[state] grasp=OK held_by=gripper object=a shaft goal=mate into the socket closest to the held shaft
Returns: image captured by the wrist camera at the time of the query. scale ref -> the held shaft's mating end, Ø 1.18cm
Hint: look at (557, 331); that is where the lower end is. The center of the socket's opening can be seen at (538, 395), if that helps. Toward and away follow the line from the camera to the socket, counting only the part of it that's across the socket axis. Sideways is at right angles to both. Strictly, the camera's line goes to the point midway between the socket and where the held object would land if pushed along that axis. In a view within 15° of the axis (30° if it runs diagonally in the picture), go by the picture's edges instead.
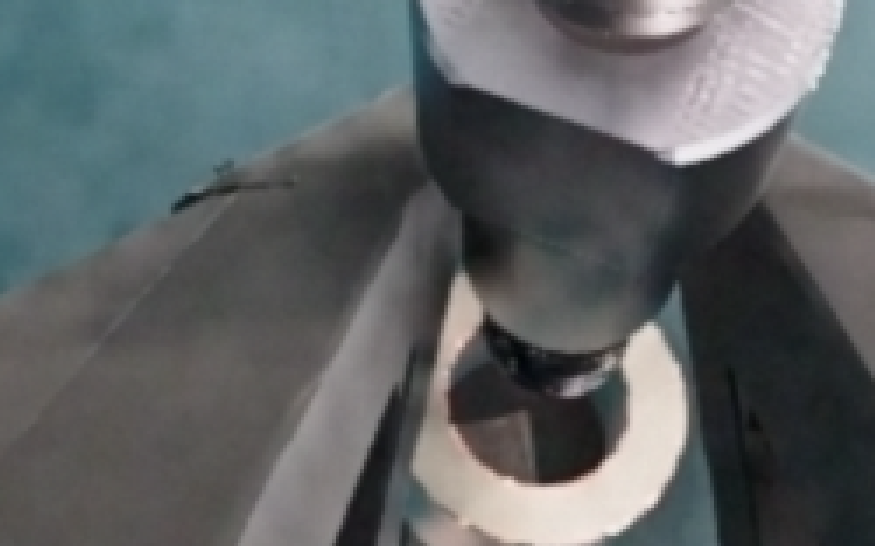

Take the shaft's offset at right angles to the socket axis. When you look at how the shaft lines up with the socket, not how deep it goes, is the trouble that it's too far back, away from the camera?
Yes
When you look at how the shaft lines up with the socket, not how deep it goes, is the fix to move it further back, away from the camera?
No
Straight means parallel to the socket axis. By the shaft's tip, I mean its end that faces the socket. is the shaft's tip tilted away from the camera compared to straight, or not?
yes
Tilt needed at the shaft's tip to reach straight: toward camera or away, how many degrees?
Toward, 10°
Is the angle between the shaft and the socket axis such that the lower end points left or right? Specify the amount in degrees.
right, 3°
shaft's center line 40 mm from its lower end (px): (599, 111)
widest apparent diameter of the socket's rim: 187 px
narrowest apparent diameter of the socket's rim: 170 px
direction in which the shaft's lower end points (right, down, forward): [-0.03, 0.44, 0.90]
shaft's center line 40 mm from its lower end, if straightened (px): (677, 31)
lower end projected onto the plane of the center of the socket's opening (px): (542, 367)
